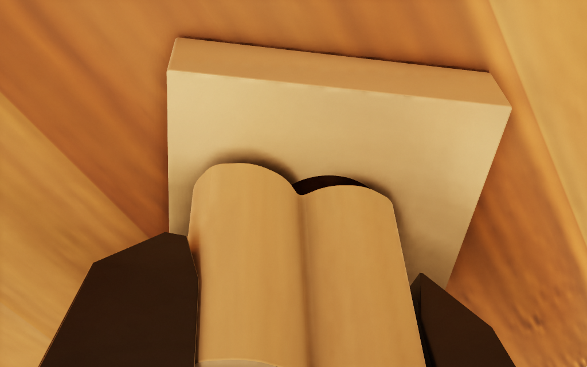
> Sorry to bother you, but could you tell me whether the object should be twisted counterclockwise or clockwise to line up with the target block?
Counterclockwise
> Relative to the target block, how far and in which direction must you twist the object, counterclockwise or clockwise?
Twist it 11° counterclockwise.
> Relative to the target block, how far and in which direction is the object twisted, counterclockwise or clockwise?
It's twisted 11° clockwise.
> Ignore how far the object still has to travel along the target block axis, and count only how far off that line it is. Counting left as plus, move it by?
-5.9 mm
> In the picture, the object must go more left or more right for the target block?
More right
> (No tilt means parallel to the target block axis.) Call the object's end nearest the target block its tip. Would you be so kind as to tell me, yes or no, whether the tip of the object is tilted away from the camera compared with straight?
No
